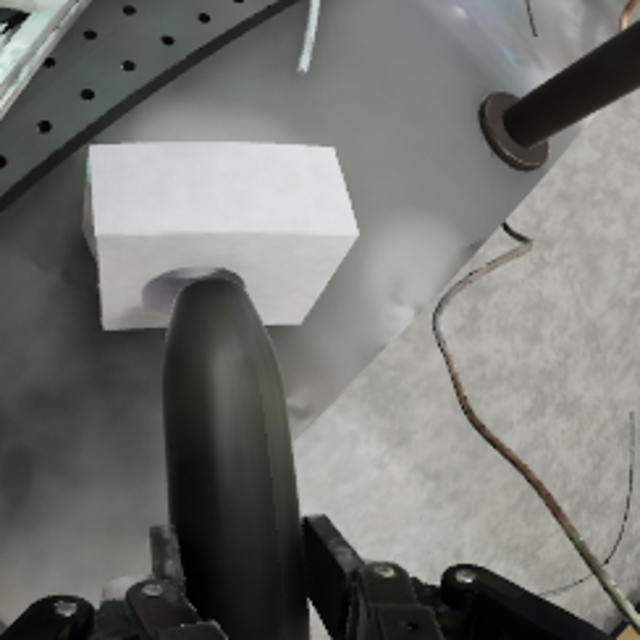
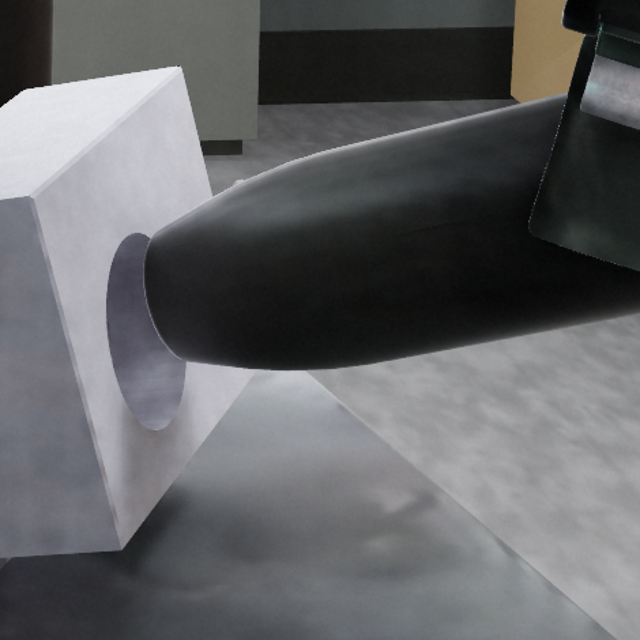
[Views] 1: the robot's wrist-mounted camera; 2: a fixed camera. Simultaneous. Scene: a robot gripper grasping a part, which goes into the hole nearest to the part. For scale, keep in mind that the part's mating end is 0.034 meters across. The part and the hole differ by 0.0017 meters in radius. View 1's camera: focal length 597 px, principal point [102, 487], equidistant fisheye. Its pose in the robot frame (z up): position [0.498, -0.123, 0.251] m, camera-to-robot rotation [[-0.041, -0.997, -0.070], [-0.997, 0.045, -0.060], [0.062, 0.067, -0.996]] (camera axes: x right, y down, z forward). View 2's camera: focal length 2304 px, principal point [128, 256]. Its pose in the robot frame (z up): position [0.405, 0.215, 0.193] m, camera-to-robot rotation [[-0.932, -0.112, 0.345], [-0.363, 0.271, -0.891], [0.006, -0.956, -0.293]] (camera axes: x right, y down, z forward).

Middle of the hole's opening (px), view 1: [193, 292]
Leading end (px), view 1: [210, 296]
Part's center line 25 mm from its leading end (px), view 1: [218, 361]
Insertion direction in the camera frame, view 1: [-0.05, -0.99, 0.16]
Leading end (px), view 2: [170, 296]
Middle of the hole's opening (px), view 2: [147, 331]
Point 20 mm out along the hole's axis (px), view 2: [246, 321]
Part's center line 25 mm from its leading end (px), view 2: [290, 270]
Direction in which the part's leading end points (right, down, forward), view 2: [-0.87, 0.19, 0.45]
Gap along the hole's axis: 4 mm
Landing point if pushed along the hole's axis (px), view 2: [150, 298]
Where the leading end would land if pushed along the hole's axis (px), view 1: [209, 285]
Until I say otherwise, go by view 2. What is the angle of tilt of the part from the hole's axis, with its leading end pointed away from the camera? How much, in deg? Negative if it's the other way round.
3
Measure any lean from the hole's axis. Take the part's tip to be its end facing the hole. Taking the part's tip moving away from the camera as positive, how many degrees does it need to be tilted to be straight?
-3°
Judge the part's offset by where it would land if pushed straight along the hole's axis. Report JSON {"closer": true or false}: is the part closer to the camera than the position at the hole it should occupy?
{"closer": false}
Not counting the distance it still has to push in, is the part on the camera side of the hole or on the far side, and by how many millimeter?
On the far side, 3 mm.
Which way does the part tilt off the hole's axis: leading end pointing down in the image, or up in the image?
Down
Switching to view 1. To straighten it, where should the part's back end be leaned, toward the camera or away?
It should be leaned away from the camera.
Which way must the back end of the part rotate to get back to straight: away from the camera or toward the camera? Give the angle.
Away from the camera, 6°
